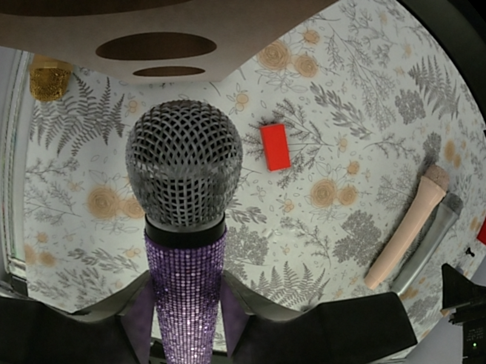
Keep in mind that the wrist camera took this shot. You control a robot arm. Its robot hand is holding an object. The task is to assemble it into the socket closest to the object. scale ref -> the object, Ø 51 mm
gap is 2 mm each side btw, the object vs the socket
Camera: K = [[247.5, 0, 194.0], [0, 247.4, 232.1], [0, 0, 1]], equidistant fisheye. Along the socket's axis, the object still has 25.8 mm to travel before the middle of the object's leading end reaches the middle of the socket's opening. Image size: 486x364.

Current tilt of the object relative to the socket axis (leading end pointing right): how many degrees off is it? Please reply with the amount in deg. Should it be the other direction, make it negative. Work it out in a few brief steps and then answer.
Leading end at (183, 99)
50 mm back along its center line: (184, 206)
If it were straight, that would be at (185, 210)
The difference has a component of 0.7 px left
At about 2.12 px/mm, that's 0.7 / 2.12 = 0.3 mm
Its rear end leans asin(0.3 / 50) = 0° that way
=> 0

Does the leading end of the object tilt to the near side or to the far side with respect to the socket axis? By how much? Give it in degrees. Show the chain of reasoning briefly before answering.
If it were straight, the object would be seen about 88° from end-on
It's seen about 92° from end-on
Its rear end leans 92 - 88 = 4° to the far side, so its leading end points to the near side
=> near side, 4°

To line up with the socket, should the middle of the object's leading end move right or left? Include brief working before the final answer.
Leading end at (183, 99), socket at (156, 49)
Gap along the axis ≈ 25.8 mm
Pushed straight in, it lands at (182, 40)
Its miss has a component of 26.8 px right
Scale that way ≈ 2.34 px/mm
Offset = 26.8 / 2.34 = 11.5 mm
=> left

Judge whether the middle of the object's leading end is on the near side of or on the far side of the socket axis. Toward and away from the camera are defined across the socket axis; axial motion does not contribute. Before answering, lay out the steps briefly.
Leading end at (183, 99), socket at (156, 49)
Gap along the axis ≈ 25.8 mm
Pushed straight in, it lands at (182, 40)
Its miss has a component of 7.8 px to the near side
Scale that way ≈ 0.55 px/mm
Offset = 7.8 / 0.55 = 14.2 mm
=> near side

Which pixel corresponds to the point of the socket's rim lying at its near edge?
(152, 32)

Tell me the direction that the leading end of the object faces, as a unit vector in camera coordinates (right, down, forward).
[0.00, -0.84, -0.54]

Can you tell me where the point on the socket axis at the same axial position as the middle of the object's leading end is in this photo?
(157, 101)
